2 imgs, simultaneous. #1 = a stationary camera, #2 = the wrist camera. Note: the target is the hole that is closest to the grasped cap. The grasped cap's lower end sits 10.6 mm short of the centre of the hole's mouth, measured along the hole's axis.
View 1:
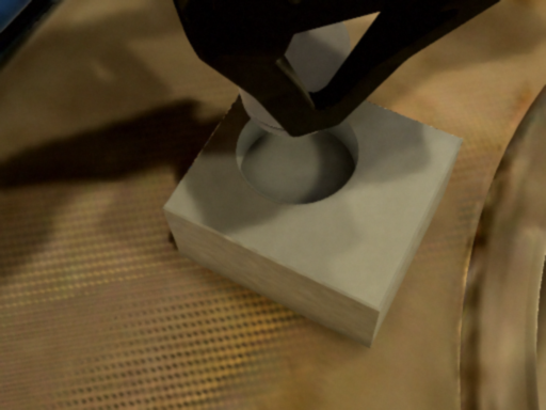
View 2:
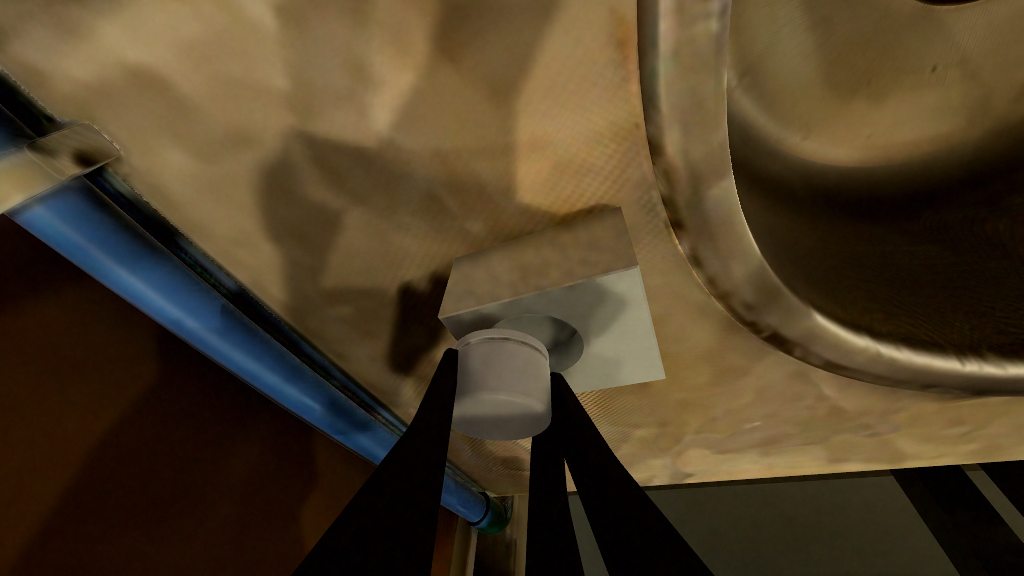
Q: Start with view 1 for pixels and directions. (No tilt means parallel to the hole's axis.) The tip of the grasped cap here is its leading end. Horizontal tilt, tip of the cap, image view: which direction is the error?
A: Right

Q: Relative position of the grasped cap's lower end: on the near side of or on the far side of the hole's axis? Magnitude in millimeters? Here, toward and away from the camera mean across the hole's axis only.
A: Far side, 13.5 mm

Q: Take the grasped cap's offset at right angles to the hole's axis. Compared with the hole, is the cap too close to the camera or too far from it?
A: Too far

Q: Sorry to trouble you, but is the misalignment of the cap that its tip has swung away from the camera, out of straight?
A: Yes

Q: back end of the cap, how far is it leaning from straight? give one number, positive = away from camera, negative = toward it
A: -4°
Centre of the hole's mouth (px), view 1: [297, 150]
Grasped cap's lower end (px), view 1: [295, 90]
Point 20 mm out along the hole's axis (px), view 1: [296, 109]
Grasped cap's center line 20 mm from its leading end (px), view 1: [290, 47]
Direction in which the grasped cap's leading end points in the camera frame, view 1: [0.09, 0.40, 0.91]
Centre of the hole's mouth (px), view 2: [533, 348]
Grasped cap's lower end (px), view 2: [500, 356]
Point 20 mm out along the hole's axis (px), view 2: [532, 398]
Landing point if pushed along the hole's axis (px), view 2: [503, 331]
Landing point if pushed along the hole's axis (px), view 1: [295, 111]

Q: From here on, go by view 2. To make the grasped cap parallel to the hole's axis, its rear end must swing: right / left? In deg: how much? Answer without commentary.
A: Left, 2°
